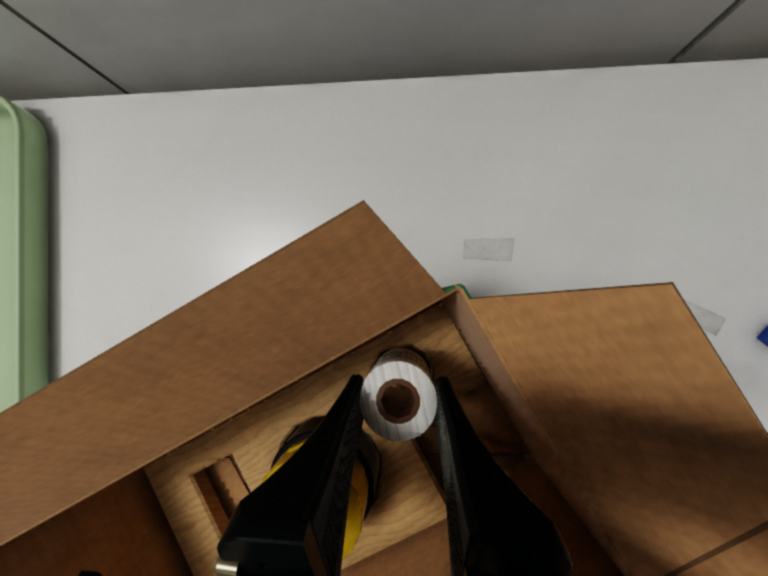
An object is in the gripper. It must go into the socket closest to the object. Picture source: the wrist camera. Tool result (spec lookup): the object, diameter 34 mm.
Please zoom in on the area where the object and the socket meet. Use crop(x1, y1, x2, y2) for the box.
crop(340, 320, 450, 430)
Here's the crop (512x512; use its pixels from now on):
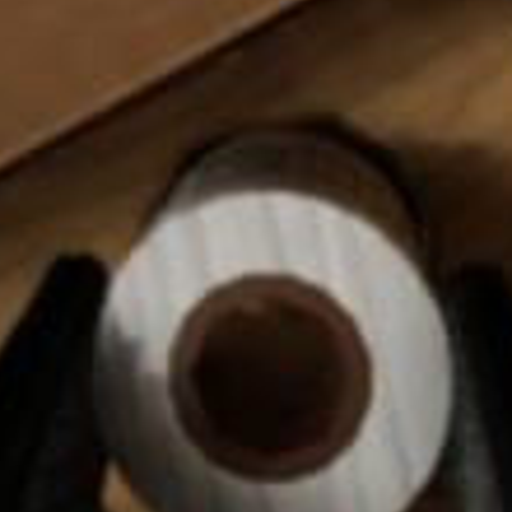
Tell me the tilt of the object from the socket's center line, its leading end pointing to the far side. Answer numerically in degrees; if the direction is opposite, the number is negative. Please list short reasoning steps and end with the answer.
If it were straight, the object would be seen about 16° from end-on
It's seen about 12° from end-on
Its tail end leans 16 - 12 = 4° to the near side, so its leading end points to the far side
Answer: 4
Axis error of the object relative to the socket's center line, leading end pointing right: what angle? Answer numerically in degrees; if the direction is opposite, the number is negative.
0
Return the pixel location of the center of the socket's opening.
[288, 261]
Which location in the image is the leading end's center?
[284, 267]
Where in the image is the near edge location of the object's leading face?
[297, 133]
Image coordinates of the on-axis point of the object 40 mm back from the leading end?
[272, 358]
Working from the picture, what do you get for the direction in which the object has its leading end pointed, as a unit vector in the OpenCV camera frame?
[0.09, 0.09, 0.99]
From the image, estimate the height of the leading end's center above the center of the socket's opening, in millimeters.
3.8 mm
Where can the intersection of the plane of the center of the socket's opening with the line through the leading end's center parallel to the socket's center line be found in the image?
[285, 258]
